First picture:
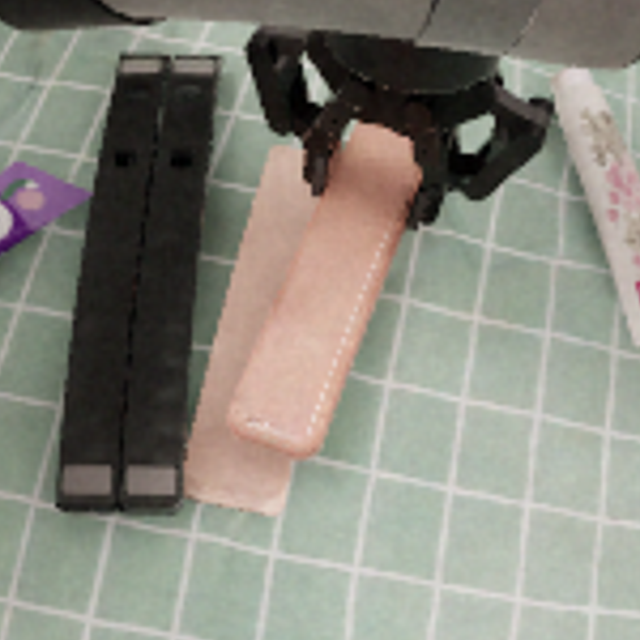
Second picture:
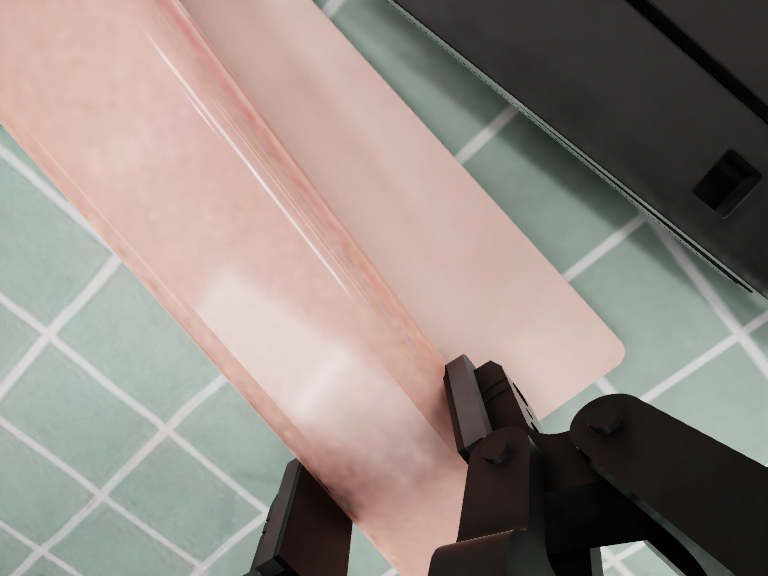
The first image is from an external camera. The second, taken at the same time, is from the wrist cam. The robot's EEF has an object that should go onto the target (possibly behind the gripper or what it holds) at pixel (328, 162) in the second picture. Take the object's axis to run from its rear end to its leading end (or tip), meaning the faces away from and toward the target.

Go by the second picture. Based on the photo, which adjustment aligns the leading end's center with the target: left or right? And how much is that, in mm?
Right, 7 mm
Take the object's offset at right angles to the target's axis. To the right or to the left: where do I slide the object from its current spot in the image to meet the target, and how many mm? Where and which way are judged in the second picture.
To the right, 7 mm
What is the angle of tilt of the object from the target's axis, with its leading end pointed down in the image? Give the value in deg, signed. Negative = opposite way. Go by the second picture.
2
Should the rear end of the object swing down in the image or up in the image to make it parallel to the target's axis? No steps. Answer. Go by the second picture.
Down
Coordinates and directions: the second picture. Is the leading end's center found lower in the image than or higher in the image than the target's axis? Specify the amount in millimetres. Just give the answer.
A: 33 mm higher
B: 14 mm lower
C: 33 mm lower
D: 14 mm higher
C
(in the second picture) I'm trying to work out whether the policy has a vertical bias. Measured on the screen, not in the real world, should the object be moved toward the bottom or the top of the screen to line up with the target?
Top
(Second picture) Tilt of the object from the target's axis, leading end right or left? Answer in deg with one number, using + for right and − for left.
0
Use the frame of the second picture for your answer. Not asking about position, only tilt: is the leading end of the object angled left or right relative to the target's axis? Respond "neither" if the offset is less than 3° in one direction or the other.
neither
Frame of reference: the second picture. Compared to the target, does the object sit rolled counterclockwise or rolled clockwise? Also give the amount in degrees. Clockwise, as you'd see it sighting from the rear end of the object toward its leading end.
Clockwise, 9°
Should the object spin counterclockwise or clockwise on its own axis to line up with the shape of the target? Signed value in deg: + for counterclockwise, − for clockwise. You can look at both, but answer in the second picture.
9
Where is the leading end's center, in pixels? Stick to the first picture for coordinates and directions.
[338, 274]
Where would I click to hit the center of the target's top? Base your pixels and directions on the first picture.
[273, 310]
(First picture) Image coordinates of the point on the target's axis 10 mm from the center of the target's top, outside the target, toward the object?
[274, 301]
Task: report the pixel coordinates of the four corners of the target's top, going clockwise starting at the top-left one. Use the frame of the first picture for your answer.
[271, 142], [360, 161], [282, 518], [175, 497]
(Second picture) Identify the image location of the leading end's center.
[296, 300]
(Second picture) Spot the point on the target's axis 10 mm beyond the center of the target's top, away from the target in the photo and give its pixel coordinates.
[323, 166]
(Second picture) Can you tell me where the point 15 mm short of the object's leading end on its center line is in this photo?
[283, 321]
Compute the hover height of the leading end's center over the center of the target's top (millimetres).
17 mm
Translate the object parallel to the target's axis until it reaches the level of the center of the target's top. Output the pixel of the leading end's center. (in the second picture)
[307, 279]
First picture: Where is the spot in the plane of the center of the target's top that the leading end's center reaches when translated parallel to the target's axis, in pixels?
[335, 290]
